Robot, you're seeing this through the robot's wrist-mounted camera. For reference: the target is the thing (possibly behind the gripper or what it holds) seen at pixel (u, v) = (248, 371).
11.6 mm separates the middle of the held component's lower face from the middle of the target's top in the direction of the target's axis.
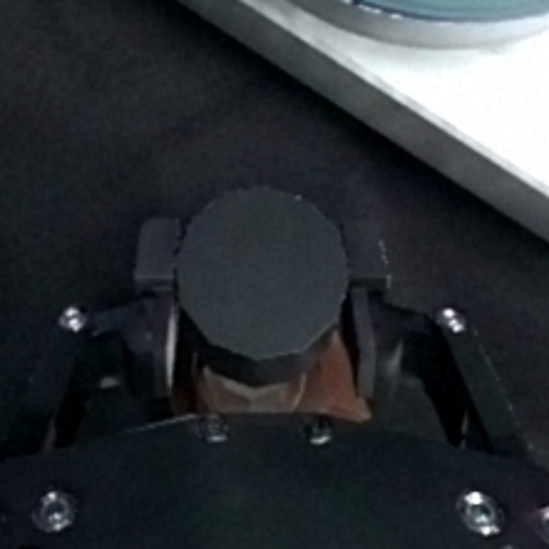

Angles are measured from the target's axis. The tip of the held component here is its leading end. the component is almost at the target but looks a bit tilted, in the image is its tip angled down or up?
its tip is angled down.
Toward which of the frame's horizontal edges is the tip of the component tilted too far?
Toward the bottom edge
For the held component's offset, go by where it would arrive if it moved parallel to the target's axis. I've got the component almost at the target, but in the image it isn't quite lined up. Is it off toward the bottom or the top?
top
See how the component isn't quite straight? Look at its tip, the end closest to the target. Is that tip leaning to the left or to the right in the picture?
Left
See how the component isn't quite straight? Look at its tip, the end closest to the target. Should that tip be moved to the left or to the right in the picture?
Right
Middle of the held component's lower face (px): (259, 303)
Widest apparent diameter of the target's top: 118 px
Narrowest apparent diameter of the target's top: 108 px
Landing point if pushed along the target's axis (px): (259, 301)
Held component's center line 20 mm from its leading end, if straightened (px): (257, 308)
